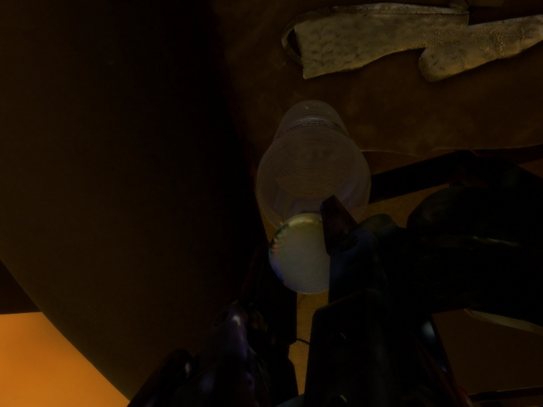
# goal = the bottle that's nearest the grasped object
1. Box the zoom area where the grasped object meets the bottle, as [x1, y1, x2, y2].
[260, 180, 380, 300]
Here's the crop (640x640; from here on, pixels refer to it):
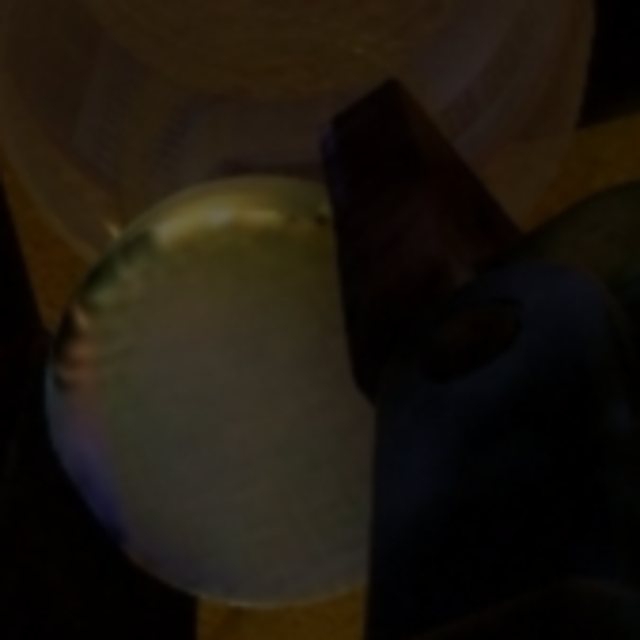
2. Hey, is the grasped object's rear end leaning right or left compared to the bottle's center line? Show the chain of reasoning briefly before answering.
Leading end at [266, 368]
10 mm back along its center line: [246, 412]
If it were straight, that would be at [267, 454]
The difference has a component of 20.3 px left
At about 14.92 px/mm, that's 20.3 / 14.92 = 1.4 mm
Its rear end leans asin(1.4 / 10) = 8° that way, so its leading end points right
So: left
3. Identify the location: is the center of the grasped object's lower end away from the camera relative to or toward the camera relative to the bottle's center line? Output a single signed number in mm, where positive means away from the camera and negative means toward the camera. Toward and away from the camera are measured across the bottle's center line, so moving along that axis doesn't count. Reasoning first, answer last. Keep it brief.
Leading end at [266, 368], bottle at [286, 256]
Gap along the axis ≈ 15.2 mm
Pushed straight on, it lands at [265, 259]
Its miss has a component of 3.4 px away from the camera
Scale that way ≈ 10.35 px/mm
Offset = 3.4 / 10.35 = 0.3 mm
So: +0.3
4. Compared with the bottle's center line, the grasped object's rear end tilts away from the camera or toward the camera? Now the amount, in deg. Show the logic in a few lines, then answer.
Leading end at [266, 368]
10 mm back along its center line: [246, 412]
If it were straight, that would be at [267, 454]
The difference has a component of 36.7 px toward the camera
At about 11.83 px/mm, that's 36.7 / 11.83 = 3.1 mm
Its rear end leans asin(3.1 / 10) = 18° that way, so its leading end points away from the camera
So: 18 degrees toward
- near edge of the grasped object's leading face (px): [271, 174]
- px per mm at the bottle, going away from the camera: 10.4
